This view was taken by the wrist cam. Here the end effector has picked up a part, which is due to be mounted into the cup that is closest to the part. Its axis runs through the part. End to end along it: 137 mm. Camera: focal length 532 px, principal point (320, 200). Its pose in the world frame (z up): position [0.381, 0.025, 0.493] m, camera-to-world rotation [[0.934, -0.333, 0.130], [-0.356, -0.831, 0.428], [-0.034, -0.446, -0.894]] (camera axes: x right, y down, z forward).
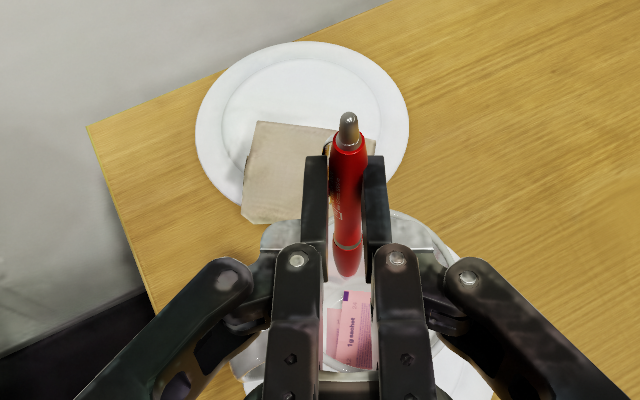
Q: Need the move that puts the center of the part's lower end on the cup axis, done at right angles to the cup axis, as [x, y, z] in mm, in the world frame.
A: [10.5, -8.5, 0.0]
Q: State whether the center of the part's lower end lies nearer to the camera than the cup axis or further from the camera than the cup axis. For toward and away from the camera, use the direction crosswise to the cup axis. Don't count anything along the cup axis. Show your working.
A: Leading end at (347, 276), cup at (372, 285)
Gap along the axis ≈ 1.6 mm
Pushed straight in, it lands at (347, 277)
Its miss has a component of 4.6 px further from the camera
Scale that way ≈ 1.89 px/mm
Offset = 4.6 / 1.89 = 2.4 mm
Answer: further
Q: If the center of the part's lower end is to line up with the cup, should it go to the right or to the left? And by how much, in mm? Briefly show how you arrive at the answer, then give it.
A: Leading end at (347, 276), cup at (372, 285)
Gap along the axis ≈ 1.6 mm
Pushed straight in, it lands at (347, 277)
Its miss has a component of 26.3 px to the left
Scale that way ≈ 1.97 px/mm
Offset = 26.3 / 1.97 = 13.4 mm
Answer: 13.4 mm right
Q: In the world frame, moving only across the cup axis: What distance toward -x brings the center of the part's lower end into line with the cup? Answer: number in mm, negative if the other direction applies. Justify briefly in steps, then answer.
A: Move to the right ≈ 13.3 mm, along [0.88, -0.48, 0.00]
Move further from the camera ≈ -2.4 mm, along [0.48, 0.88, 0.00]
x: 13.3 × 0.88 + -2.4 × 0.48 = 10.6 mm
Answer: -10.6
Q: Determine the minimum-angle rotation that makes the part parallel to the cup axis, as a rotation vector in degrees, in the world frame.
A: [1, 0, 0]
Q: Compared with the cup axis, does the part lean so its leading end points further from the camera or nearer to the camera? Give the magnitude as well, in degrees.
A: 1° nearer
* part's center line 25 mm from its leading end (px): (347, 259)
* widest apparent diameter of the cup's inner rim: 164 px
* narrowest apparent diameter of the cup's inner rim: 156 px
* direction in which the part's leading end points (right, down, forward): [0.04, 0.46, 0.89]
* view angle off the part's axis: 19°
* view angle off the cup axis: 18°
